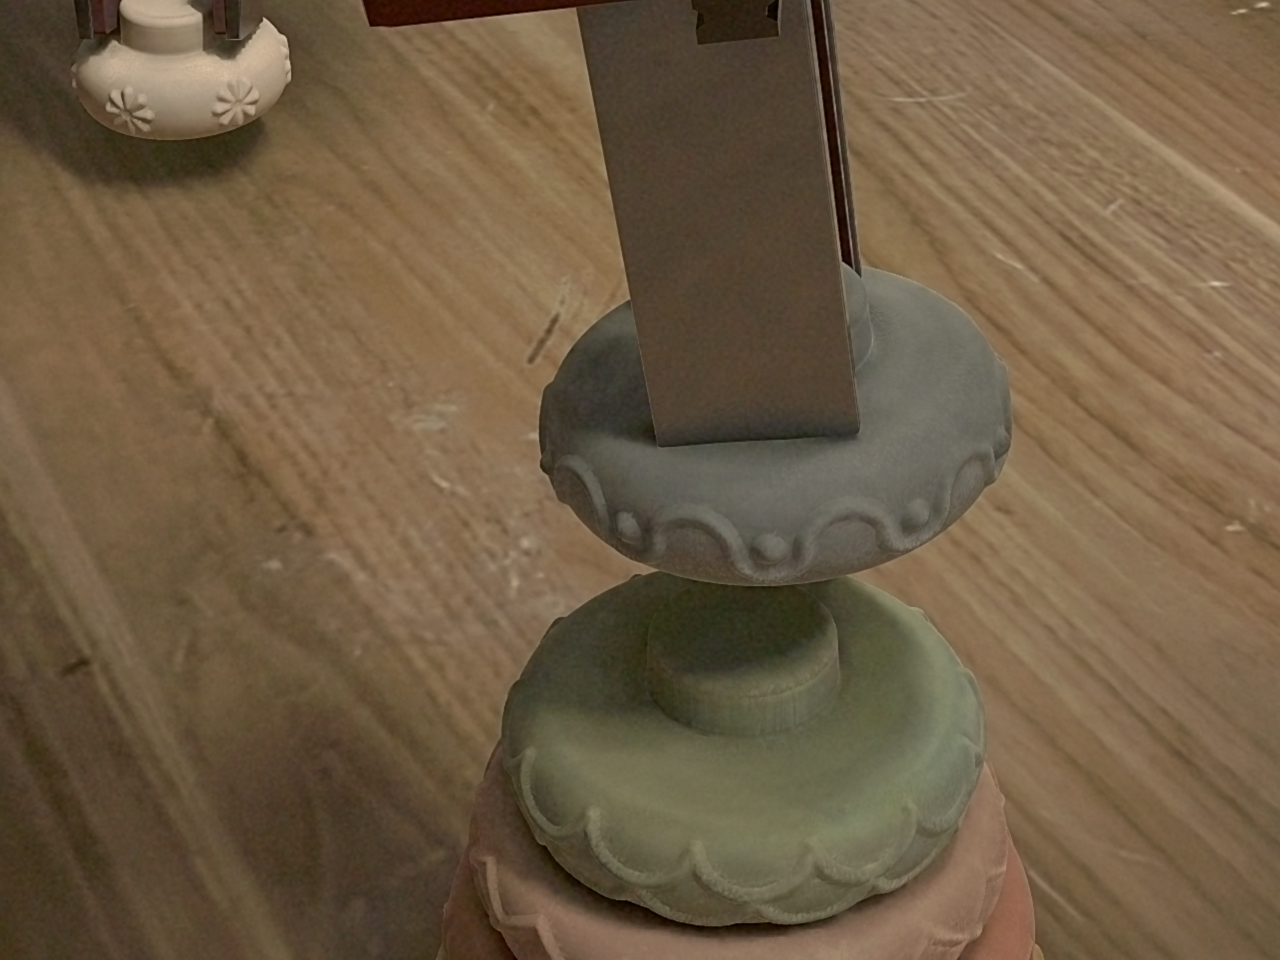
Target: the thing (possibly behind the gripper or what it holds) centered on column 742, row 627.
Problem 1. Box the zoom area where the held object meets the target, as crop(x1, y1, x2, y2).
crop(480, 90, 1210, 820)
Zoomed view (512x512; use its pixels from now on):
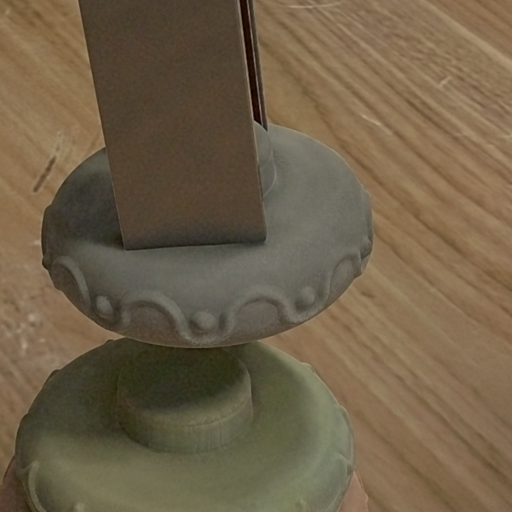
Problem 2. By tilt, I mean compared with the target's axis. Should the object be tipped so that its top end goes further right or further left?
right
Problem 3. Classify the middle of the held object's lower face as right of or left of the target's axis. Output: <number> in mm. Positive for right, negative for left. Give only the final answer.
5
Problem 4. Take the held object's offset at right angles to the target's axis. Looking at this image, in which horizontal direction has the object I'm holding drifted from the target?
To the right.
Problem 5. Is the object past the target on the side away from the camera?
Yes
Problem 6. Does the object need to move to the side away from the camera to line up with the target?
No
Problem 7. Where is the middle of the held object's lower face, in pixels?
[209, 265]
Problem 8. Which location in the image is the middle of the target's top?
[184, 376]
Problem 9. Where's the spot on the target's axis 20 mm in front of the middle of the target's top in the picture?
[183, 292]
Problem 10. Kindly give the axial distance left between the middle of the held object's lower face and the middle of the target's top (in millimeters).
23
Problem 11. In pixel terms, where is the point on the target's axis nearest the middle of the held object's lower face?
[183, 280]
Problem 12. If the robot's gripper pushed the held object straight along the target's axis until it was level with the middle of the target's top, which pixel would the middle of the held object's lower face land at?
[209, 360]
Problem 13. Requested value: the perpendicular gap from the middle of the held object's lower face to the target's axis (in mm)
7
